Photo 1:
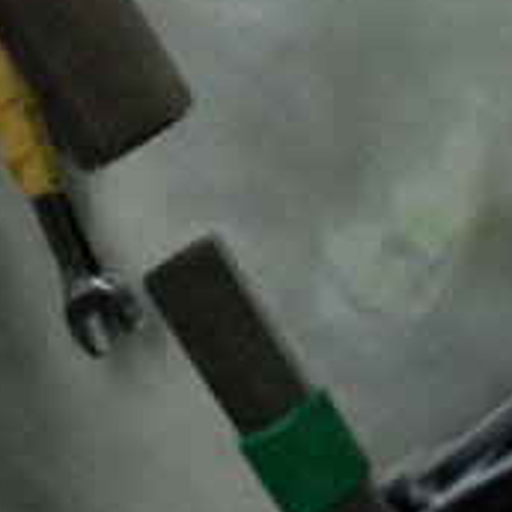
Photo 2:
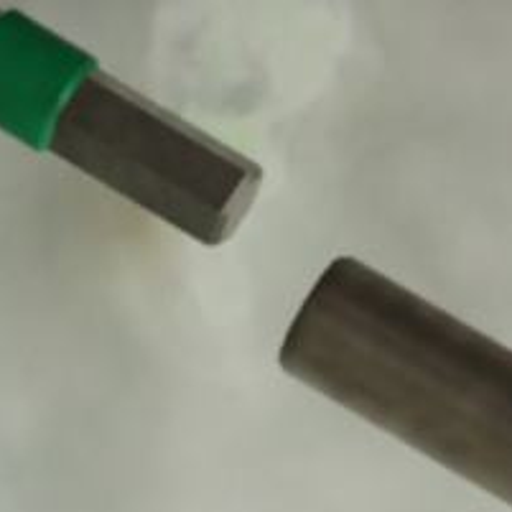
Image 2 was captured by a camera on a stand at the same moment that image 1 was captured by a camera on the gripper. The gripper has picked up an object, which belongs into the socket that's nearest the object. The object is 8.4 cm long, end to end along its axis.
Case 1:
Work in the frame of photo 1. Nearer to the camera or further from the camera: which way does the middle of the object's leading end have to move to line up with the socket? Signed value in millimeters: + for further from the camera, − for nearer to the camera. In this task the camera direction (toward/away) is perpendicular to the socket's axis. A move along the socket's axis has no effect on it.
-5

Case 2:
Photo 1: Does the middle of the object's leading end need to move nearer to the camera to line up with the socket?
yes

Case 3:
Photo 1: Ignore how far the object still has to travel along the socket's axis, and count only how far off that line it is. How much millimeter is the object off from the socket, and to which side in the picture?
3 mm to the left
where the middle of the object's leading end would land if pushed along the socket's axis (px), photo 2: (340, 268)
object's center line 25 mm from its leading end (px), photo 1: (312, 465)
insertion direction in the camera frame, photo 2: [0.85, 0.51, -0.13]
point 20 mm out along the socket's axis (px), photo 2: (125, 202)
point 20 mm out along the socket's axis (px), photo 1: (257, 320)
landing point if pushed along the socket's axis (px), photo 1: (117, 159)
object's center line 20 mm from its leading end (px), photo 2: (59, 100)

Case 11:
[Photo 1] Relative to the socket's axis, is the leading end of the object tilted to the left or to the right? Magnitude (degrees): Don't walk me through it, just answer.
right, 1°
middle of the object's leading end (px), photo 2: (241, 210)
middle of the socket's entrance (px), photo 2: (310, 310)
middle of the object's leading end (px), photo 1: (177, 253)
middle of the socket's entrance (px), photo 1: (141, 139)
